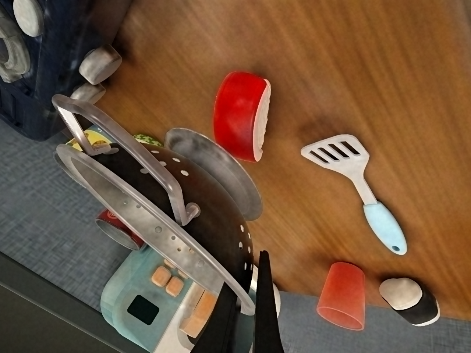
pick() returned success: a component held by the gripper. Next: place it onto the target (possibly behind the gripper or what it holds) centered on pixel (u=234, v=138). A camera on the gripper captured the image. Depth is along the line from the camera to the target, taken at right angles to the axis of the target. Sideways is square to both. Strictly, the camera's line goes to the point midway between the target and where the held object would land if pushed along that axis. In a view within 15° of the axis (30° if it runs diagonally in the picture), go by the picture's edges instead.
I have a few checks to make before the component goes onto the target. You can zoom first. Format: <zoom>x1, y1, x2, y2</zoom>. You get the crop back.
<zoom>130, 70, 330, 270</zoom>
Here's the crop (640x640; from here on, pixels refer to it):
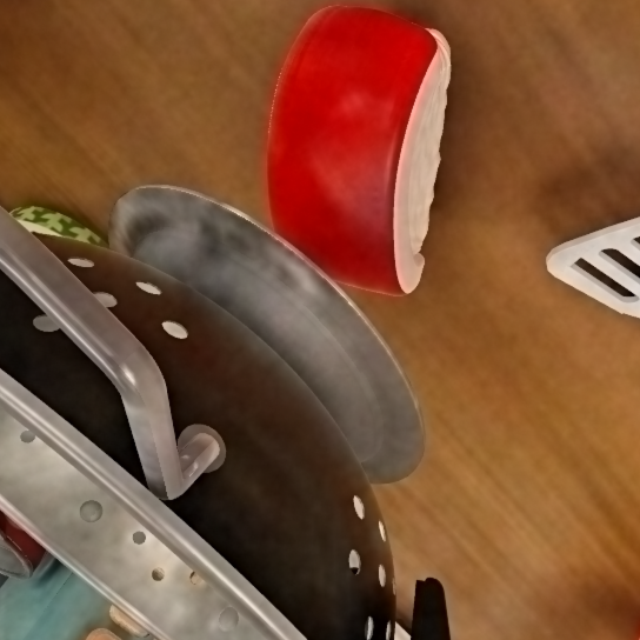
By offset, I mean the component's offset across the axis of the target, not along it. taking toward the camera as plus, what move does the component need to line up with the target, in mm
-3.0 mm
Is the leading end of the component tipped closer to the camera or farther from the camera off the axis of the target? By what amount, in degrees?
closer, 9 degrees
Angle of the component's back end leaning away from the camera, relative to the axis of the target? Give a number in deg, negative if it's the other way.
9
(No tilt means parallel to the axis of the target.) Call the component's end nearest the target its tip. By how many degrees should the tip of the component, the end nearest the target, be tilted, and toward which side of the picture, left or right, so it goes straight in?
6° to the left
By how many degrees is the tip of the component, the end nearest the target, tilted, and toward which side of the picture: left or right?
6° to the right
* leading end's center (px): (259, 346)
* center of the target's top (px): (333, 220)
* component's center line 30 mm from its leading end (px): (124, 495)
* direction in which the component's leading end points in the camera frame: [0.57, -0.68, 0.47]
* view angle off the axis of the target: 46 degrees
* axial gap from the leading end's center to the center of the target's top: 34.1 mm
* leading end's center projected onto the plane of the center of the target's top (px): (351, 218)
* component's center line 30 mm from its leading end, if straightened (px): (149, 502)
